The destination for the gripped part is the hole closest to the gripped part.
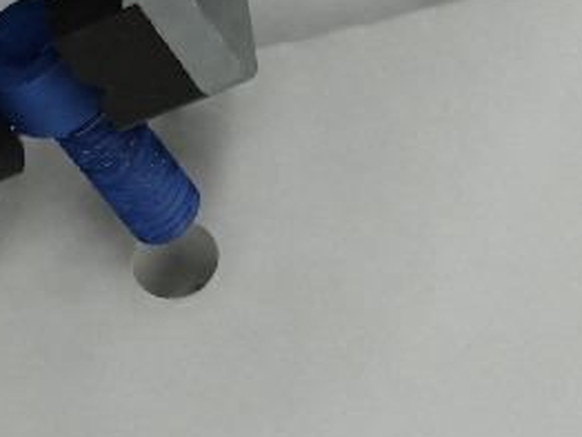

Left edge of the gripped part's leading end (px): (132, 234)
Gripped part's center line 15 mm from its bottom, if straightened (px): (140, 141)
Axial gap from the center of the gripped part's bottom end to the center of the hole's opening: 6.7 mm
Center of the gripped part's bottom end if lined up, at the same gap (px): (163, 228)
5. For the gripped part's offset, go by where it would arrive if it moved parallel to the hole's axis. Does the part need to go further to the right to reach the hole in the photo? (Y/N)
N
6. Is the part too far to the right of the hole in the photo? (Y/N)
Y
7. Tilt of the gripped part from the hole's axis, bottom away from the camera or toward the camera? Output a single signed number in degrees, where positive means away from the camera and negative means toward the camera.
-18.5
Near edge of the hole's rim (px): (188, 294)
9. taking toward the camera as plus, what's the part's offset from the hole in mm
-1.5 mm
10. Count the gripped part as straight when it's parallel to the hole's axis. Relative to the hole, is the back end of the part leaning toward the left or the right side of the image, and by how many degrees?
Toward the left side, 14.6 degrees
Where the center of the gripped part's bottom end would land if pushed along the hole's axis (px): (178, 244)
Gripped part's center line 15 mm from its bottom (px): (93, 124)
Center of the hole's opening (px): (175, 259)
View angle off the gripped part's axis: 50.6°
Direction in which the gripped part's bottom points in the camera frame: [0.48, 0.55, 0.68]
